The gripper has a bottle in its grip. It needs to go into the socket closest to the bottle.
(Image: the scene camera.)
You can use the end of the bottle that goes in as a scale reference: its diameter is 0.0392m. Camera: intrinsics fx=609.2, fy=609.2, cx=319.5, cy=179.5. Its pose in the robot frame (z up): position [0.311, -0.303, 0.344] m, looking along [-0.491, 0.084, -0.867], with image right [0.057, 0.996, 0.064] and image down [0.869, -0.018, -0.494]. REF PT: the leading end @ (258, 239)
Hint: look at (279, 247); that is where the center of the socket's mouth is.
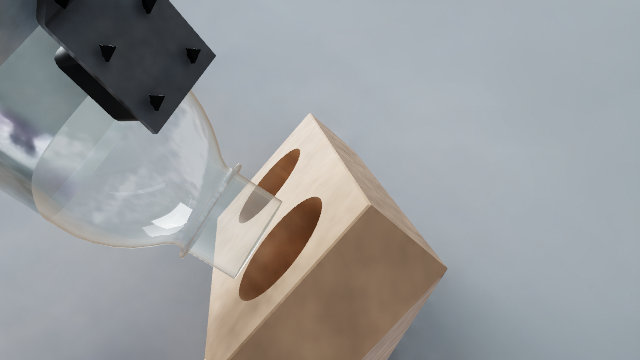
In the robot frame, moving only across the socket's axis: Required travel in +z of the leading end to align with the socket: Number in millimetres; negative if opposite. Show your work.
Move down in the image ≈ -2.5 mm, along [0.71, -0.63, -0.31]
Move away from the camera ≈ -7.2 mm, along [-0.54, -0.22, -0.81]
z: -2.5 × -0.31 + -7.2 × -0.81 = 6.6 mm
=> 6.6
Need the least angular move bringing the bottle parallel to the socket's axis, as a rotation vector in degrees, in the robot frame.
[-13, 7, -1]
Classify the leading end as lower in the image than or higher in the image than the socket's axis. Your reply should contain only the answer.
lower
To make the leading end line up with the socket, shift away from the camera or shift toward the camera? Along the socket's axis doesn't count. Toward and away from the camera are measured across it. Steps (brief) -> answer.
Leading end at (258, 239), socket at (279, 247)
Gap along the axis ≈ 5.7 mm
Pushed straight in, it lands at (270, 249)
Its miss has a component of 5.8 px away from the camera
Scale that way ≈ 0.8 px/mm
Offset = 5.8 / 0.8 = 7.2 mm
=> toward
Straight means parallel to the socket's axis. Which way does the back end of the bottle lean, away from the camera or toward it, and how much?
Away from the camera, 13 degrees.
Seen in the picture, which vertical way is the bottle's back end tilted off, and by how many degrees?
Down, 6°
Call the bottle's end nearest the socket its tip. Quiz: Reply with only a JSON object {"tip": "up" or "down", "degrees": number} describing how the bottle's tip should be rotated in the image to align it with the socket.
{"tip": "down", "degrees": 6}
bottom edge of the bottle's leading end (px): (234, 279)
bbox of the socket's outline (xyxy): [238, 196, 322, 300]
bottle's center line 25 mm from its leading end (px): (199, 203)
